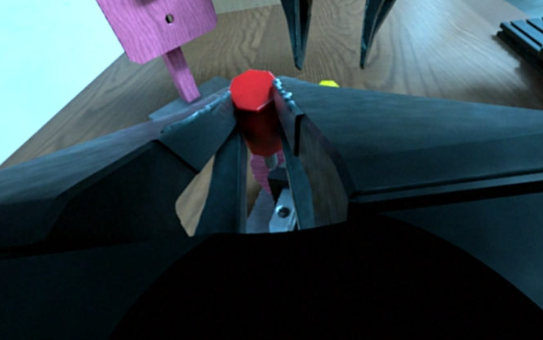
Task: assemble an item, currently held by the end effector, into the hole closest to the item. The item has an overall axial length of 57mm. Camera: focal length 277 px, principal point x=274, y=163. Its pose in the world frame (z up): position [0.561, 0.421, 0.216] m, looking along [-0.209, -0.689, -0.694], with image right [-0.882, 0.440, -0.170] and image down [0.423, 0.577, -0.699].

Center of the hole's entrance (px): x=283, y=211
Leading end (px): x=272, y=167
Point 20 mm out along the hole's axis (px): x=277, y=188
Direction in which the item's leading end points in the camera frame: [0.09, 0.41, 0.91]
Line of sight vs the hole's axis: 36 deg
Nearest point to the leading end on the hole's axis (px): x=272, y=167
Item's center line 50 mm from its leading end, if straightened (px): x=247, y=68
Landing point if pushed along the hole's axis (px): x=283, y=212
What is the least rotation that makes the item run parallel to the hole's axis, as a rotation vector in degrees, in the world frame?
[20, -6, 0]
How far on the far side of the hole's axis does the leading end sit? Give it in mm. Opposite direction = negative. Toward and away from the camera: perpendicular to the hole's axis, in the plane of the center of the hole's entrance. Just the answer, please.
-0.5
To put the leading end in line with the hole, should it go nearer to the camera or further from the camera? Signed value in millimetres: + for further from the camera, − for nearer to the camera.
0.5
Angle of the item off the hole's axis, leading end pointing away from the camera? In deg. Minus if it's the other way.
21
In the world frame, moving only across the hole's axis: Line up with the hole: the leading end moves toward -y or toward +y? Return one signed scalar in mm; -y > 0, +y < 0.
0.5
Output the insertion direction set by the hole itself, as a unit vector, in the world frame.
[0.00, 0.00, -1.00]
